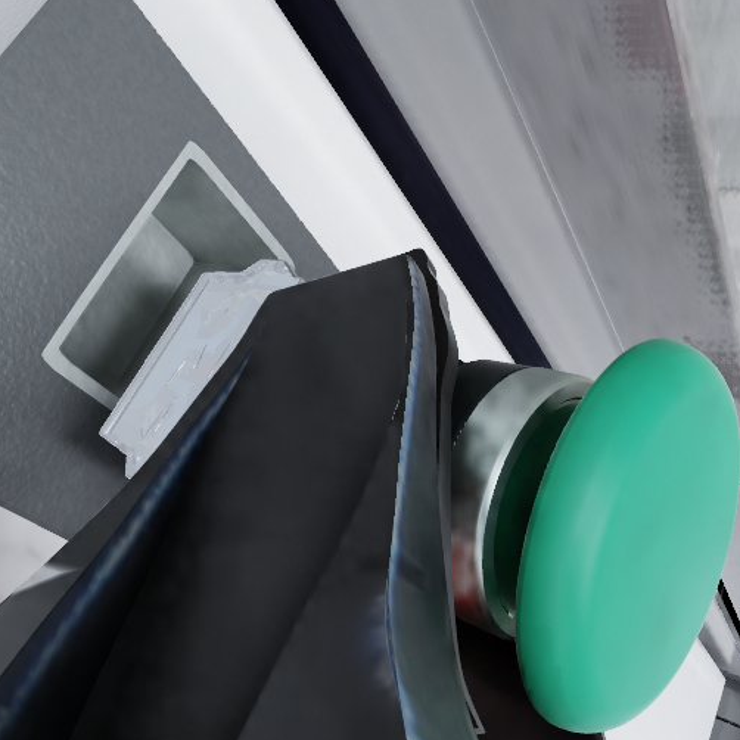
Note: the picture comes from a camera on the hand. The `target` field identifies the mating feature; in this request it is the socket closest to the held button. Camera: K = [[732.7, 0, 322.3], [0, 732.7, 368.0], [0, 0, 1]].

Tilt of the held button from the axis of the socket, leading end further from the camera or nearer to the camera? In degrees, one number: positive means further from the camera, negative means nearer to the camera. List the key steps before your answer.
Leading end at [212, 395]
50 mm back along its center line: [458, 476]
If it were straight, that would be at [482, 470]
The difference has a component of 20.8 px nearer to the camera
At about 4.09 px/mm, that's 20.8 / 4.09 = 5.1 mm
Its rear end leans asin(5.1 / 50) = 6° that way, so its leading end points further from the camera
So: 6
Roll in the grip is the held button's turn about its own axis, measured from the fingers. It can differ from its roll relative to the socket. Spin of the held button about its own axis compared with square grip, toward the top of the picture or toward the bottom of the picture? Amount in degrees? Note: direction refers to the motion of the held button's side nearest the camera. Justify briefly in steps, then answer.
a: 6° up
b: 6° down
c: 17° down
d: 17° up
Across its leading end, its midline runs from [163, 475] to [259, 320]
Square in the fingers, that would run from [157, 471] to [264, 326]
So it's rolled about 6° toward the bottom of the picture
So: b
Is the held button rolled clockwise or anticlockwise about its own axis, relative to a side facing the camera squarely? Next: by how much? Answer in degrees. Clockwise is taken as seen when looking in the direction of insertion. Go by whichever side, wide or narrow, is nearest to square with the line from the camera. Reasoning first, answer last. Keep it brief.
Across its leading end, its midline runs from [163, 475] to [259, 320]
Square to the camera, that would run from [183, 483] to [242, 309]
So it's rolled about 16° clockwise
So: Clockwise, 16°
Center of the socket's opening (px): [186, 304]
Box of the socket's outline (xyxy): [55, 154, 286, 444]
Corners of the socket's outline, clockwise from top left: [191, 154], [286, 268], [182, 444], [55, 351]
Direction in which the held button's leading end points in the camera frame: [-0.67, -0.16, 0.72]
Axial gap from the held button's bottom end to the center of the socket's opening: 9.4 mm
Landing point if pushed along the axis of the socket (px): [177, 385]
